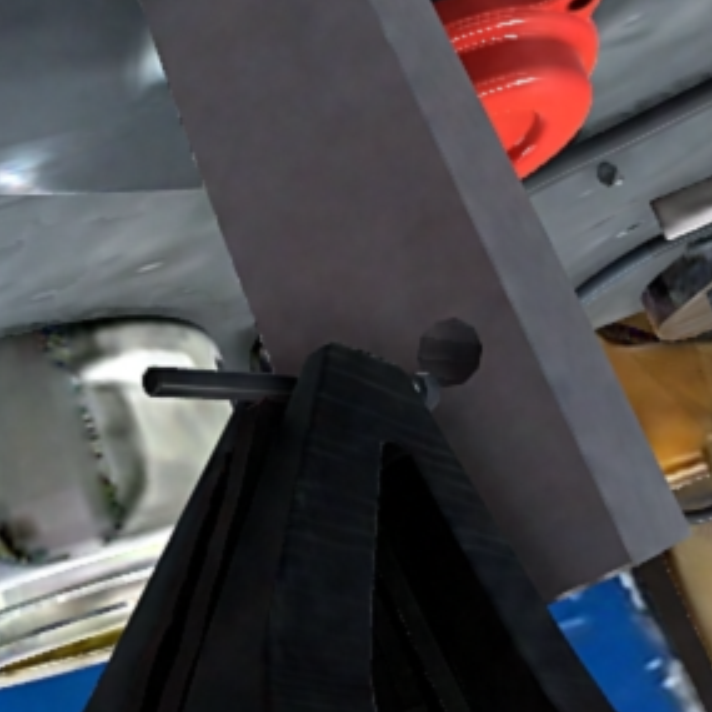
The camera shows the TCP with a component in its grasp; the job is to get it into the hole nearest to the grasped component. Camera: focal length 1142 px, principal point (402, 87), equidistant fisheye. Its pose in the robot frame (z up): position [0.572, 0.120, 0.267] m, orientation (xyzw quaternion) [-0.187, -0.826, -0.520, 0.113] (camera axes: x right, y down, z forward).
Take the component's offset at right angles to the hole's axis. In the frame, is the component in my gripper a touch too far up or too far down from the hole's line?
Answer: down
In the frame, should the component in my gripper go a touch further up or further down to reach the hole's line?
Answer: up
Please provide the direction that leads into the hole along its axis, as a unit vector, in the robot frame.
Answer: [-0.29, 0.96, 0.00]
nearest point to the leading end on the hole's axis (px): (440, 351)
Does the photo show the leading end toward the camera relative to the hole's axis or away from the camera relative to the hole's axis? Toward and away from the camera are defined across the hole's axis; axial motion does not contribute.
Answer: away
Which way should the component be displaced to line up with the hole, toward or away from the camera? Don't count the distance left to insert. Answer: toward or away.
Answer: toward
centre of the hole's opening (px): (449, 352)
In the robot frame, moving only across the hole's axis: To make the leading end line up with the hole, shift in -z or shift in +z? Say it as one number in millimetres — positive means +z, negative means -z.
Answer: -3.2
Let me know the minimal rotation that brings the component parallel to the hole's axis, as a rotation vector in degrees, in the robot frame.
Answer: [-5, -2, -11]
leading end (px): (426, 392)
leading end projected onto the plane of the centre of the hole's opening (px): (435, 393)
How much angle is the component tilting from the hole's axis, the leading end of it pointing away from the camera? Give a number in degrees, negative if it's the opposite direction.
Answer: -12
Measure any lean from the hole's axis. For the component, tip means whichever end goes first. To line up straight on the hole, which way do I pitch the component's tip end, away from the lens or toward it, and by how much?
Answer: Away from the lens, 12°
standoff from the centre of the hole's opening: 2.4 mm
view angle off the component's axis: 37 deg
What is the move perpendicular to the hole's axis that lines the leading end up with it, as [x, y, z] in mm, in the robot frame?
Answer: [-3.1, -0.9, -3.2]
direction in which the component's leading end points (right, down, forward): [0.62, 0.22, 0.75]
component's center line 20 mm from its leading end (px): (293, 388)
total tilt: 12 deg
